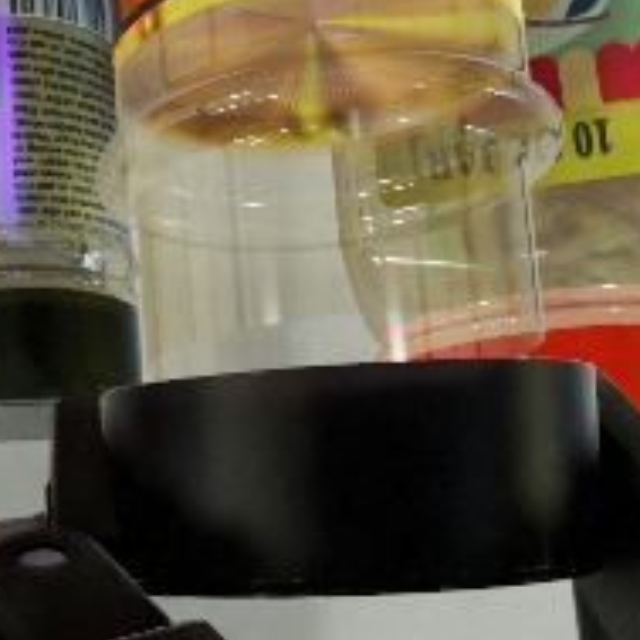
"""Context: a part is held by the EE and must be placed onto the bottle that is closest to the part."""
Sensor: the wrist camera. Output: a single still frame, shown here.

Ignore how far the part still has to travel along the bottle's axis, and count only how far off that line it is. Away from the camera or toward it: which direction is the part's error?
Toward the camera.
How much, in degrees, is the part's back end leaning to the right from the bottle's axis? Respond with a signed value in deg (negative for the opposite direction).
-2
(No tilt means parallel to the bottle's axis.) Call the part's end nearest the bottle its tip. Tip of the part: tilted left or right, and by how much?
Right by 2°
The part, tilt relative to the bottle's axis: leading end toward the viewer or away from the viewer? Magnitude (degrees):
7° toward
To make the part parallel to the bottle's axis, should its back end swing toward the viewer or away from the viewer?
toward
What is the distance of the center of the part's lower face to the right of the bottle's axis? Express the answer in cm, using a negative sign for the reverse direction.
-0.04
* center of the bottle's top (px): [326, 193]
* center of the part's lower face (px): [339, 383]
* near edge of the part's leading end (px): [336, 363]
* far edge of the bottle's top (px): [331, 253]
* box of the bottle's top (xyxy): [108, 105, 550, 257]
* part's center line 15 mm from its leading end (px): [347, 513]
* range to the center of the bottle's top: 16.9 cm
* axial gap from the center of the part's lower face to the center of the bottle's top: 2.40 cm
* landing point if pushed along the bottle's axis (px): [322, 184]
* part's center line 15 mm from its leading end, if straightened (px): [351, 512]
